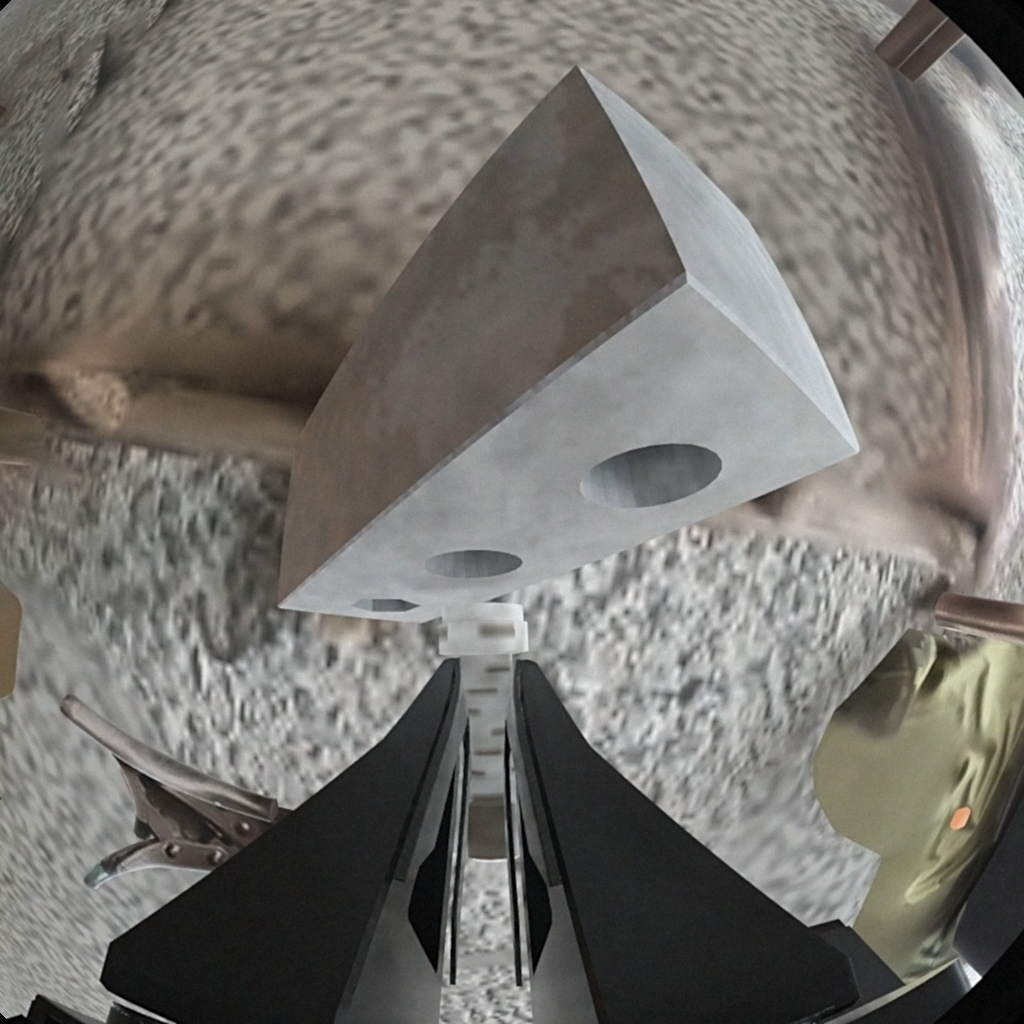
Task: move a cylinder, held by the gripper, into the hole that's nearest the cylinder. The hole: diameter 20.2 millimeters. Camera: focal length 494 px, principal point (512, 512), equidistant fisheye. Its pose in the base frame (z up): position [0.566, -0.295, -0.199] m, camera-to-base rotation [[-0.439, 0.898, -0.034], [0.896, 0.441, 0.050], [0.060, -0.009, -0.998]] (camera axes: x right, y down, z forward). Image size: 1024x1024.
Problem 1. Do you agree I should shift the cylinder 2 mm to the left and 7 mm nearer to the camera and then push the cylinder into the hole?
No. Swing the cylinder's rear end 4.5° nearer to the camera, pivoting on its leading end. Then make that move, and push it straight in.
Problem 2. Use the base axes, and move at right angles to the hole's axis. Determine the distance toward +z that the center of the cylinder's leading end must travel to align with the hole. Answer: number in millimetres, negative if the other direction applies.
6
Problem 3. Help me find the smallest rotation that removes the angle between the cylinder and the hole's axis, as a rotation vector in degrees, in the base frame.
[2, -4, 0]
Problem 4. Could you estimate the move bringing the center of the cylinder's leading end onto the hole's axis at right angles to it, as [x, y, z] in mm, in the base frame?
[-1.5, -2.5, 6.2]
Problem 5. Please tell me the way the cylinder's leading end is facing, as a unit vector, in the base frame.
[-0.84, -0.45, -0.30]
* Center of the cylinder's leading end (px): (482, 605)
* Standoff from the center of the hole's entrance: 7 mm
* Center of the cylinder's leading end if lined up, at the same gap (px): (474, 599)
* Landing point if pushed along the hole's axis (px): (480, 573)
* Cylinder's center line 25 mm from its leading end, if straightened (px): (488, 724)
